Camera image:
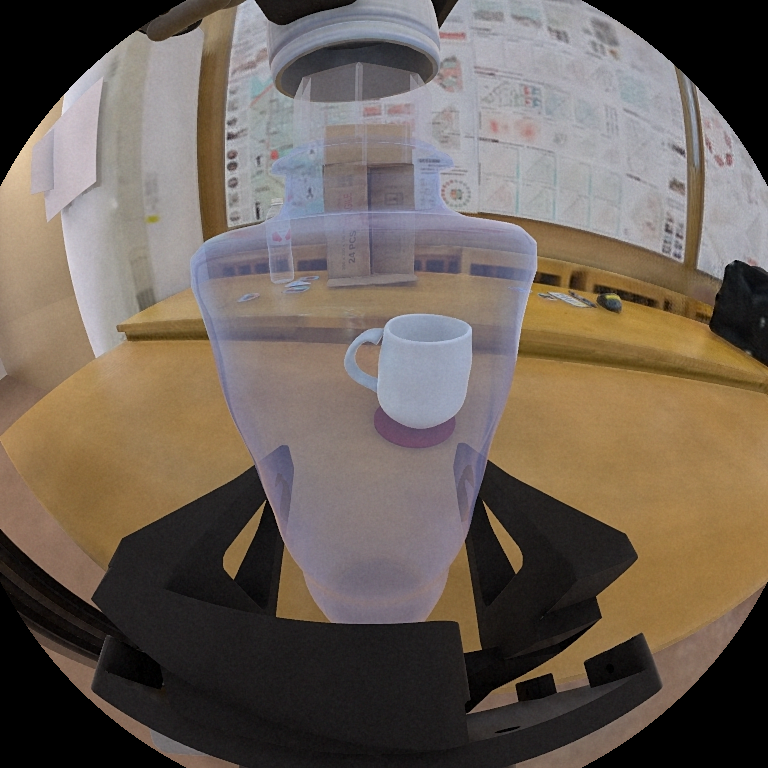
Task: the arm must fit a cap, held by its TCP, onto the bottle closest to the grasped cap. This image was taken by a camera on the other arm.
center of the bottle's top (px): (362, 92)
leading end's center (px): (356, 76)
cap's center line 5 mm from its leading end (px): (354, 57)
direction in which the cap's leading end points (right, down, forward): [0.09, 0.83, 0.54]
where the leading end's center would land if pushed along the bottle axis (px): (356, 86)

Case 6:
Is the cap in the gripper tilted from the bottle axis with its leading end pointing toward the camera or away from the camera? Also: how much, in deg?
away, 1.4 degrees

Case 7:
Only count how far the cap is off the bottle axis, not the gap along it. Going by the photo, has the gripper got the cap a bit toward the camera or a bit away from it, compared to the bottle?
A bit toward the camera, 3.1 mm.

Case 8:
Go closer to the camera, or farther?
Farther.
